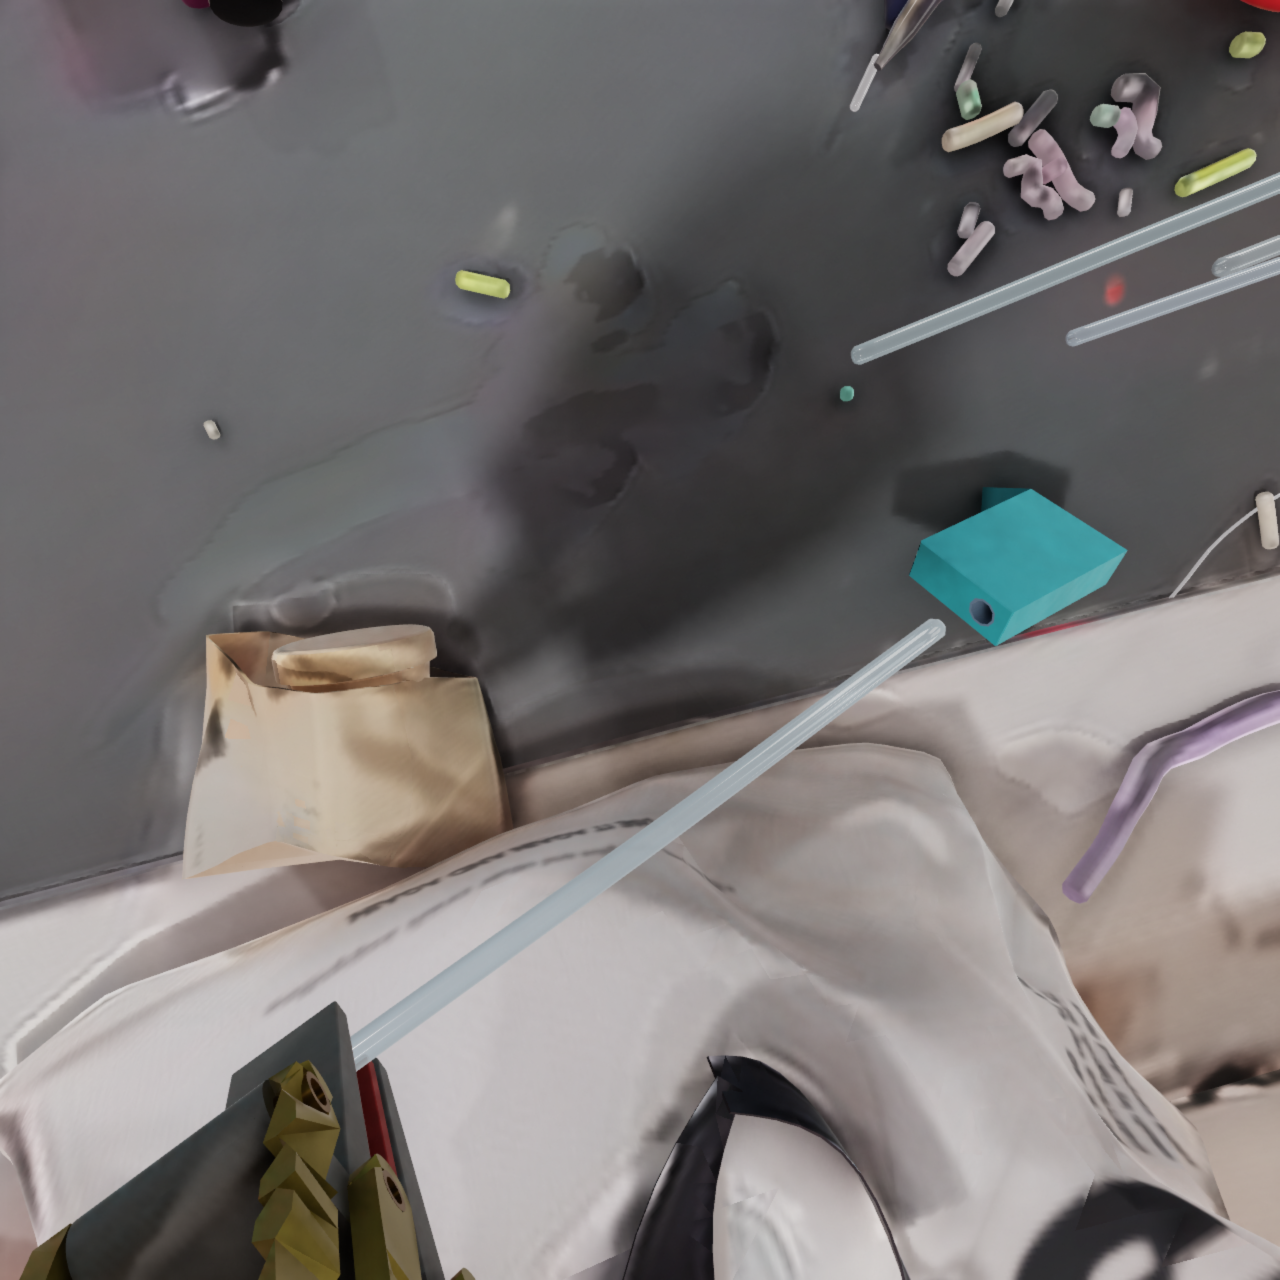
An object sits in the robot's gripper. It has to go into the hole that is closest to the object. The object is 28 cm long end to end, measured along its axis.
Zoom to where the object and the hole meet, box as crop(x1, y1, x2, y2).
crop(860, 530, 1060, 730)
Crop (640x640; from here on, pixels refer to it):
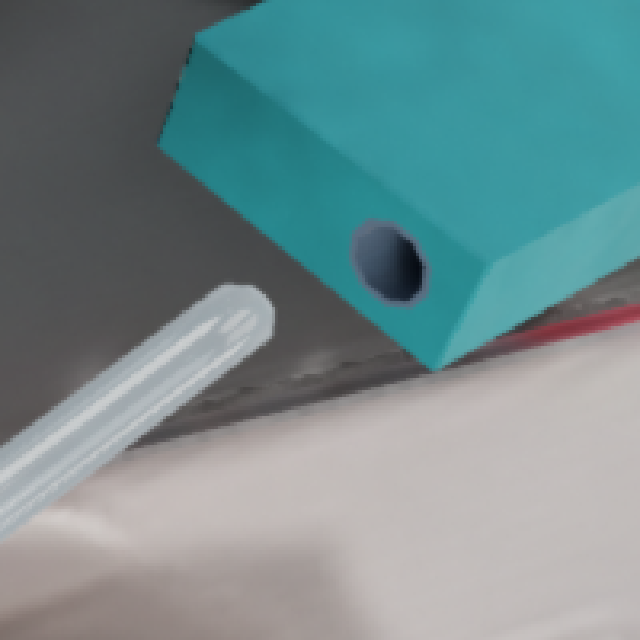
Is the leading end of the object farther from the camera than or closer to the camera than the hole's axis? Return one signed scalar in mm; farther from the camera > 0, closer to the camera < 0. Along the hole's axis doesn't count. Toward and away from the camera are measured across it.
-1
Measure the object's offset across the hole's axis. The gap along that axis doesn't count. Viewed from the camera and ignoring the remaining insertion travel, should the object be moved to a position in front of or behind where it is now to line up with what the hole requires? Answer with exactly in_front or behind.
behind
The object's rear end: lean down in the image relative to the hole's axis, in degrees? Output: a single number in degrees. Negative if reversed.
7
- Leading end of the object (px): [257, 303]
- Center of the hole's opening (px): [389, 263]
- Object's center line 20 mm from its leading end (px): [116, 408]
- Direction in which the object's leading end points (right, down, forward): [0.80, -0.50, 0.34]
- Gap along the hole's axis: 17 mm
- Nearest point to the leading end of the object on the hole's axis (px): [264, 330]
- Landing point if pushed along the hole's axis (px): [383, 236]
